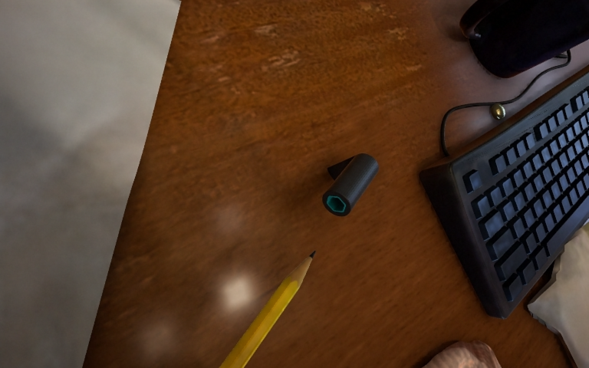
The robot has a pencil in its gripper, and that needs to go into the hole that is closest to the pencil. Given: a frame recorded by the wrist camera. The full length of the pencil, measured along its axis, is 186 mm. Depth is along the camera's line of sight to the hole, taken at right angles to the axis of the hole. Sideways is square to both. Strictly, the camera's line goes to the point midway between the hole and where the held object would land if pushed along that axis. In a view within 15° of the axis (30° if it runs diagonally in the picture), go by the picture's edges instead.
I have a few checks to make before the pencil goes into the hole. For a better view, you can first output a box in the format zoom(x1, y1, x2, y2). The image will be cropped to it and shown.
zoom(240, 190, 400, 350)
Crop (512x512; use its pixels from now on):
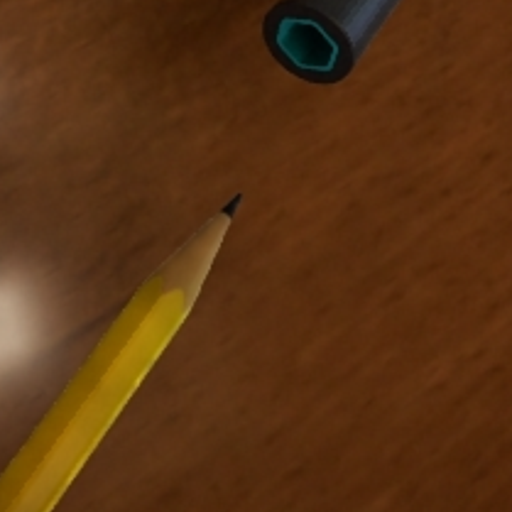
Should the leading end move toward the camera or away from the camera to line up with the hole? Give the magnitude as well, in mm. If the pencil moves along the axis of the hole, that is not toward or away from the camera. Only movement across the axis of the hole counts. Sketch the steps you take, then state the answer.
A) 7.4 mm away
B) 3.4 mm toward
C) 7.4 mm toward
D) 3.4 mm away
Leading end at [241, 193], hole at [306, 44]
Gap along the axis ≈ 34.4 mm
Pushed straight in, it lands at [341, 53]
Its miss has a component of 13.6 px toward the camera
Scale that way ≈ 3.98 px/mm
Offset = 13.6 / 3.98 = 3.4 mm
=> D
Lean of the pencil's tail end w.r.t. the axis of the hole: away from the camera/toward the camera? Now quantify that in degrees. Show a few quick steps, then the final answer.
If it were straight, the pencil would be seen about 57° from end-on
It's seen about 67° from end-on
Its tail end leans 67 - 57 = 10° away from the camera, so its leading end points toward the camera
=> away, 10°
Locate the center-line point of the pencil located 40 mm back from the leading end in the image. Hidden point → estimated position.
[71, 430]
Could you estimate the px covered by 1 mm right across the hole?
5.9
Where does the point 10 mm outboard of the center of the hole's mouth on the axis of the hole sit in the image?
[279, 80]
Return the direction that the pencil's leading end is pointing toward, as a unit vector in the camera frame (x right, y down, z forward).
[0.57, -0.65, 0.50]
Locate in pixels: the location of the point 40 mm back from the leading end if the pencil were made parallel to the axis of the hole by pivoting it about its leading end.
[80, 418]
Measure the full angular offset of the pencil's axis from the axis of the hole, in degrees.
10°
